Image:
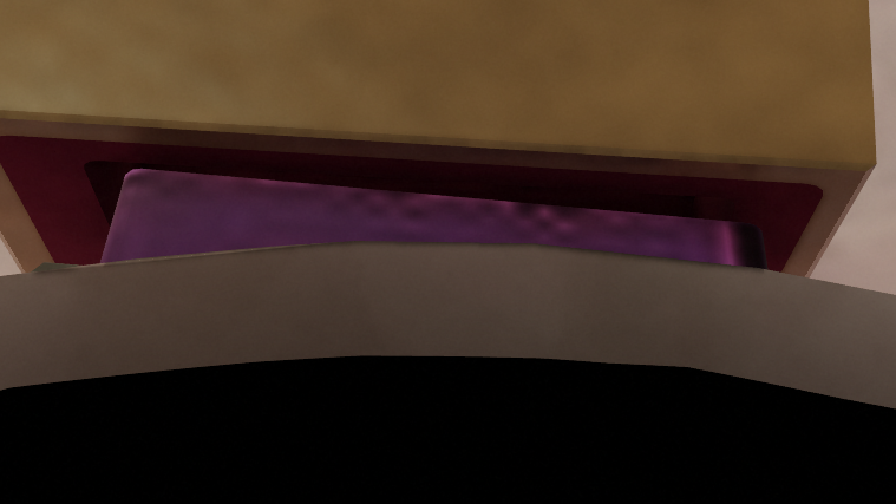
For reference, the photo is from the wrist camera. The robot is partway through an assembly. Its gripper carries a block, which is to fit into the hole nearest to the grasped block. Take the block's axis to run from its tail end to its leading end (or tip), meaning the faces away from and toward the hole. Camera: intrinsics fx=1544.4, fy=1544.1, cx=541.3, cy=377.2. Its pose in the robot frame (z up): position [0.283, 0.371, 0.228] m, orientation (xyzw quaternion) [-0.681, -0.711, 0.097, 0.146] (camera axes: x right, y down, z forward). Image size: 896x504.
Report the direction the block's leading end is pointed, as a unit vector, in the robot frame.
[-0.92, 0.00, -0.40]
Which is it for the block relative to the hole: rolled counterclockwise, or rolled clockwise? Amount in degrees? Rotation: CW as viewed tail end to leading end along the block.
2° clockwise
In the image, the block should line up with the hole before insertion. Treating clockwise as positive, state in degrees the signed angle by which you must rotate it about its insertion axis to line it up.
-2°
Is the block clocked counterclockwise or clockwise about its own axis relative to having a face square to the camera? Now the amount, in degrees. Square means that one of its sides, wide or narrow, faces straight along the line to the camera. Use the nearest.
1° clockwise
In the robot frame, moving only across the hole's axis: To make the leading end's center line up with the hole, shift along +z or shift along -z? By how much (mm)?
2.6 mm -z
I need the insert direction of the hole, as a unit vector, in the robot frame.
[-1.00, 0.00, 0.00]
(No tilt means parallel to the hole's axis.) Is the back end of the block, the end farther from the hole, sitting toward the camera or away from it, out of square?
Toward the camera
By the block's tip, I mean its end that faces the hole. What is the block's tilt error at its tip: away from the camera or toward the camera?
The tip is off by 23° away from the camera.
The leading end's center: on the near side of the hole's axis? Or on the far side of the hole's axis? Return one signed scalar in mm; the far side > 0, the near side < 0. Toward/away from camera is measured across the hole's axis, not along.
-2.6
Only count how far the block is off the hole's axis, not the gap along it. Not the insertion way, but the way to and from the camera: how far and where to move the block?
2.6 mm farther from the camera
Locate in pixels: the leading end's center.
(439, 308)
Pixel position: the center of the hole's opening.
(414, 248)
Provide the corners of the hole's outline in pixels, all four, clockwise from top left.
(79, 159), (738, 198), (685, 321), (138, 291)
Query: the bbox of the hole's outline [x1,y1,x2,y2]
[79, 159, 738, 321]
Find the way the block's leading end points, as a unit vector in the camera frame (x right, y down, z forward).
[0.00, -0.73, 0.68]
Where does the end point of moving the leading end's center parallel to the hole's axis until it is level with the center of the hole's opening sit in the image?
(443, 240)
